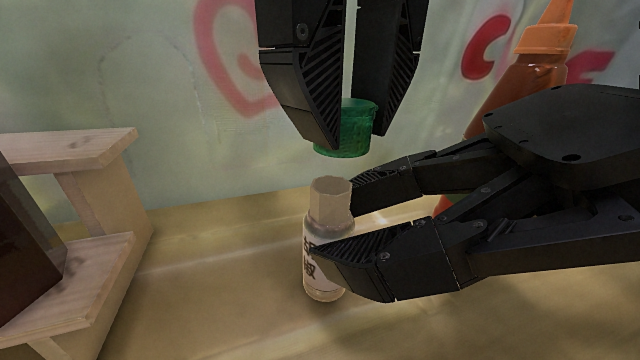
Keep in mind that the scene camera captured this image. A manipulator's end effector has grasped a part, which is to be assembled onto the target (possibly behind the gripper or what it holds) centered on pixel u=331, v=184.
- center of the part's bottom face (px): x=340, y=147
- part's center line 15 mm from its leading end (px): x=342, y=122
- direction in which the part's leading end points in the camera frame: [-0.02, 0.88, 0.47]
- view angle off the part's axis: 70.3 deg
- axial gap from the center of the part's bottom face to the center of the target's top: 25.5 mm
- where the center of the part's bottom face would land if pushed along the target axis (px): x=337, y=185
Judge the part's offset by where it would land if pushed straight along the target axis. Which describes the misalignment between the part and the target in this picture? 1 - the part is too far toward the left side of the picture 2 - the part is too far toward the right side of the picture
2
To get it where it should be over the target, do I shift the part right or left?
left
